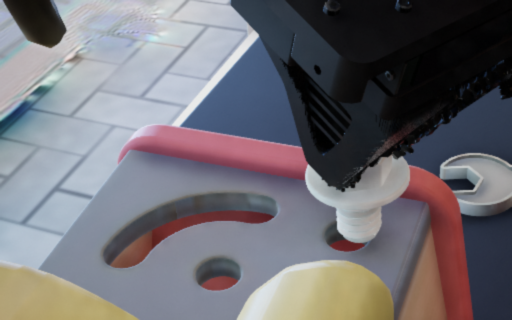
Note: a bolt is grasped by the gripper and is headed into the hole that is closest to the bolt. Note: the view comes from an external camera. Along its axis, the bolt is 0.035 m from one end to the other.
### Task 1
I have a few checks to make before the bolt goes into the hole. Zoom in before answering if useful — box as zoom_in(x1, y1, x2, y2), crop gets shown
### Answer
zoom_in(310, 140, 450, 280)
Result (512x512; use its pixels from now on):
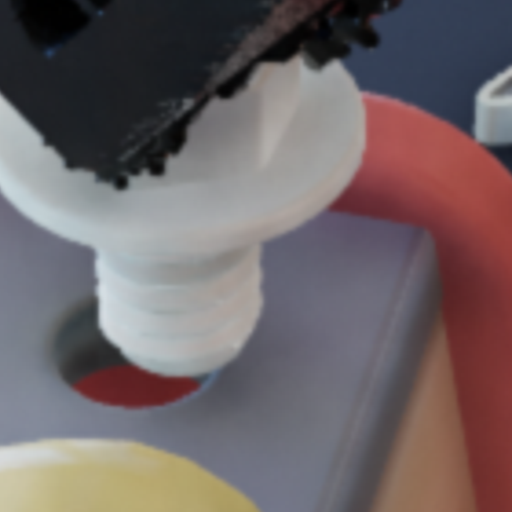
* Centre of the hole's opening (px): (135, 349)
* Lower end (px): (181, 330)
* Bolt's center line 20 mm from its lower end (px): (175, 162)
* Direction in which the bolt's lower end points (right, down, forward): [0.09, 0.80, 0.59]
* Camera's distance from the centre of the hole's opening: 32.9 cm
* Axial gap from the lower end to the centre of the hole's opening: 4 mm
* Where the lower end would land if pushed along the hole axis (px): (182, 358)
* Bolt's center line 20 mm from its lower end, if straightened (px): (177, 164)
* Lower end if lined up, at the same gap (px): (134, 320)
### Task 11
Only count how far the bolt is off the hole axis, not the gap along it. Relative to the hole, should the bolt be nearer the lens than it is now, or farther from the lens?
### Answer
Farther
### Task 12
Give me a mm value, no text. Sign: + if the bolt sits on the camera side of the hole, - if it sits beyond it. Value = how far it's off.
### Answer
1
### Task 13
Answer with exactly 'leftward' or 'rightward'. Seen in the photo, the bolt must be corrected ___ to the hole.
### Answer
leftward
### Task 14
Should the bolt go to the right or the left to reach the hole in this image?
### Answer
The left
